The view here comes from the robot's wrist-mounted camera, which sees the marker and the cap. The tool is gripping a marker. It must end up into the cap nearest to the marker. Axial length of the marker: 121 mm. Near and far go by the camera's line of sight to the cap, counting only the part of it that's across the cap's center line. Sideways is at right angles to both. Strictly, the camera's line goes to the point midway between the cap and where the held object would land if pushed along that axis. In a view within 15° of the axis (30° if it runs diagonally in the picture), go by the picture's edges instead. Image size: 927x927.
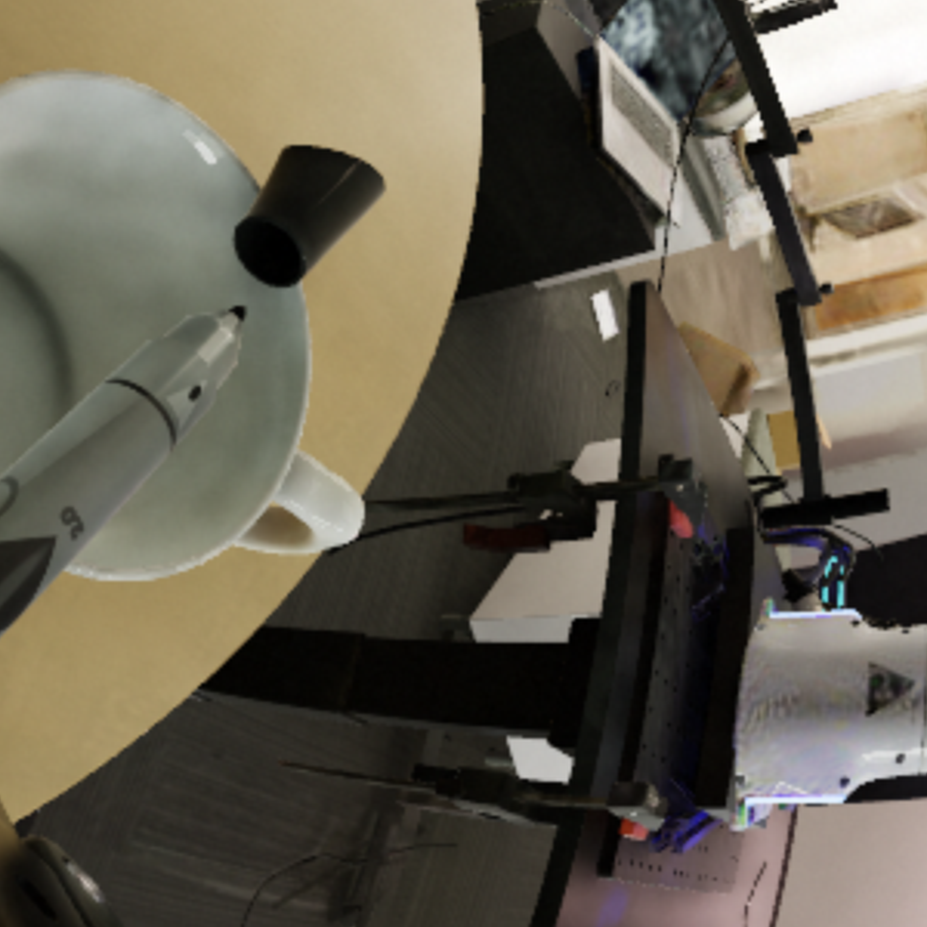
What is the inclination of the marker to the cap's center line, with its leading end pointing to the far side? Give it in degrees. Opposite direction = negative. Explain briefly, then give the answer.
Leading end at (245, 305)
50 mm back along its center line: (81, 472)
If it were straight, that would be at (71, 484)
The difference has a component of 13.9 px to the near side
At about 2.88 px/mm, that's 13.9 / 2.88 = 4.8 mm
Its back end leans asin(4.8 / 50) = 6° that way, so its leading end points to the far side
Final answer: 6

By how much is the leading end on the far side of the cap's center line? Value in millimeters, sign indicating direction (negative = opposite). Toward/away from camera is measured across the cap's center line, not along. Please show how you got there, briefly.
Leading end at (245, 305), cap at (268, 252)
Gap along the axis ≈ 10.6 mm
Pushed straight in, it lands at (274, 275)
Its miss has a component of 12.8 px to the far side
Scale that way ≈ 3.7 px/mm
Offset = 12.8 / 3.7 = 3.5 mm
Final answer: 3.5
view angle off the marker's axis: 42 degrees
